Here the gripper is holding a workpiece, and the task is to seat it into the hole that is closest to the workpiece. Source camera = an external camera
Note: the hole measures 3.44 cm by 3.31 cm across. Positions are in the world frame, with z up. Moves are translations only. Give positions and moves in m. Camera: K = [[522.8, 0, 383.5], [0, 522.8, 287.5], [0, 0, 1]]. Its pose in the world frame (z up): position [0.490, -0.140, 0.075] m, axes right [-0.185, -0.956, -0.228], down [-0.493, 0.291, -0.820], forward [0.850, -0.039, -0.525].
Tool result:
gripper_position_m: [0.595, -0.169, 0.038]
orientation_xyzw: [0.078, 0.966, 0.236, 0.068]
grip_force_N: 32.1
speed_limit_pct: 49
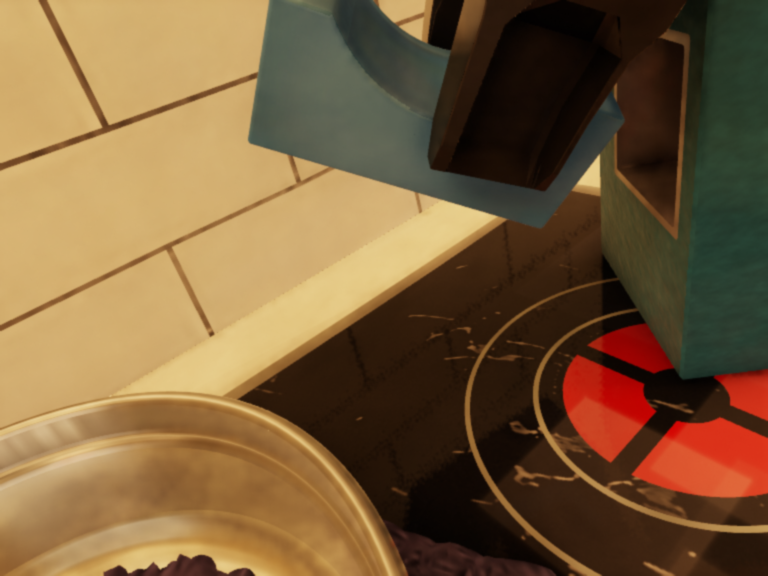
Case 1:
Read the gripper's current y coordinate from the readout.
-0.169 m

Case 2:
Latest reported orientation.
[0.078, 0.966, 0.236, 0.068]

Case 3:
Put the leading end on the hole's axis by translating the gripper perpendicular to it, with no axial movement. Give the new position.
[0.595, -0.169, 0.038]
